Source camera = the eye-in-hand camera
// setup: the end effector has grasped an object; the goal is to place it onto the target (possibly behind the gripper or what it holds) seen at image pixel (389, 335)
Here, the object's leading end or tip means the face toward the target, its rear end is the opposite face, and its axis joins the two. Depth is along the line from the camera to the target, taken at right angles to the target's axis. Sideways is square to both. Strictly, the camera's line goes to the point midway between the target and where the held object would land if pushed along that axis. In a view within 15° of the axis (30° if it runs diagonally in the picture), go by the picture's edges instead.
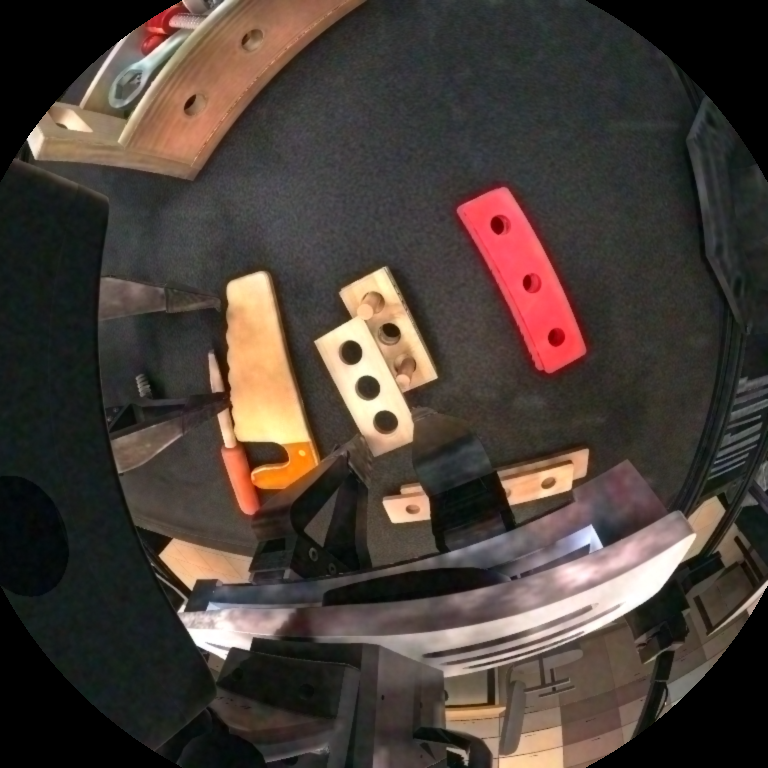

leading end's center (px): (369, 386)
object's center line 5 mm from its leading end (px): (367, 388)
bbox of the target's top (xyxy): [337, 267, 438, 396]
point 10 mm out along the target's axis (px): (386, 339)
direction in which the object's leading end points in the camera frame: [0.18, -0.19, 0.97]
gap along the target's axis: 21 mm
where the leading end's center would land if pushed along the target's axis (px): (376, 372)
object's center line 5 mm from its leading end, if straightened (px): (368, 390)
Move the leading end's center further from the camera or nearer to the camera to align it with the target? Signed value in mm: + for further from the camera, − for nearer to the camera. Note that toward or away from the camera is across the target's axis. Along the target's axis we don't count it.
-24
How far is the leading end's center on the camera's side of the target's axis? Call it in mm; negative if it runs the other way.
-24
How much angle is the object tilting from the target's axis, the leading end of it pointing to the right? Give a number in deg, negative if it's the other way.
7
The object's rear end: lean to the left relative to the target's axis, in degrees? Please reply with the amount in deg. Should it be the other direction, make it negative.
7
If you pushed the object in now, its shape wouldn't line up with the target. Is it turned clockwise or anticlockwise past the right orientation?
It's turned anticlockwise past it.
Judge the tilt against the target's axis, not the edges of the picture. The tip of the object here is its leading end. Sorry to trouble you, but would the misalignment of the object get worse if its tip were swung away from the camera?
Yes
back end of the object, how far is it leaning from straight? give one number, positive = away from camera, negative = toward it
-10°
